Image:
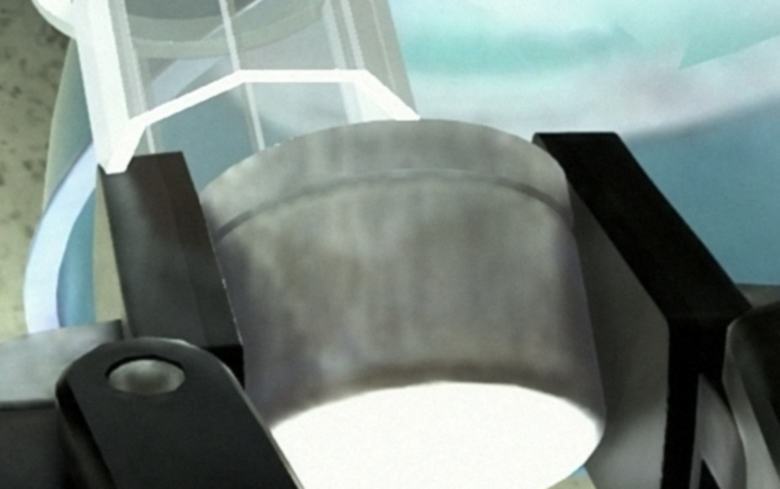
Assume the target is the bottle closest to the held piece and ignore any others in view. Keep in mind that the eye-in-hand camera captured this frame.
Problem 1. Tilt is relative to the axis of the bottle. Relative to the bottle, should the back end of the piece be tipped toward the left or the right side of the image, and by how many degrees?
Toward the right side, 5 degrees

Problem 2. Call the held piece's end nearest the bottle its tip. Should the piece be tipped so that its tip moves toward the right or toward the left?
Its tip should move toward the left.

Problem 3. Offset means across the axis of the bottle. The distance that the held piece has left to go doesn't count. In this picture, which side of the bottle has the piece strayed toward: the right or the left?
It has strayed toward the right.

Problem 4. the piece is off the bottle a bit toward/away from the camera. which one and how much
away, 3.8 mm
